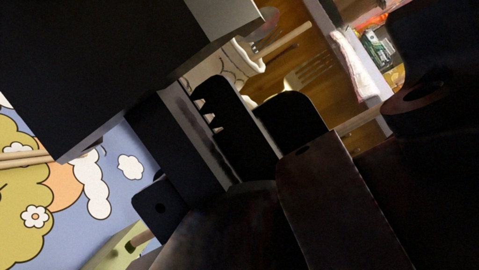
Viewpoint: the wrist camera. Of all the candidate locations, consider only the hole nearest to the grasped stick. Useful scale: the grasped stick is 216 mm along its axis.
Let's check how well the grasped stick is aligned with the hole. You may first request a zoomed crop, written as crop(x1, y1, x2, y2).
crop(80, 170, 180, 270)
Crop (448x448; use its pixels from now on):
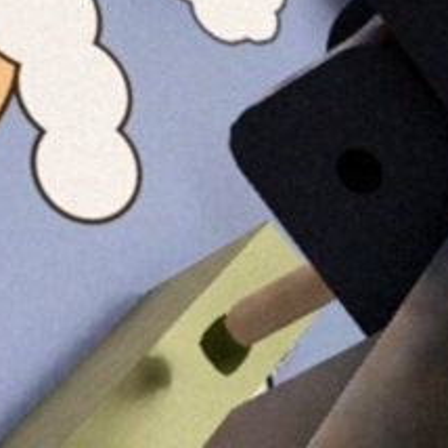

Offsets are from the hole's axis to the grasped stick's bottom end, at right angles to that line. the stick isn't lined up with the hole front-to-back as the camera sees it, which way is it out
forward, toward the camera

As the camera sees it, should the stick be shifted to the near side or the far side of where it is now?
the far side
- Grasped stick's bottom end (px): (241, 324)
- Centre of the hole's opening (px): (225, 344)
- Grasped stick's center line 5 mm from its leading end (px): (264, 312)
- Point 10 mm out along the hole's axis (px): (264, 323)
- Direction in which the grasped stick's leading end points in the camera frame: [-0.81, 0.49, 0.31]
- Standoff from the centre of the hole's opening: 17.3 mm
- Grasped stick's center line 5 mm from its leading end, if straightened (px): (262, 313)
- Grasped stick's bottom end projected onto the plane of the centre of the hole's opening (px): (171, 363)
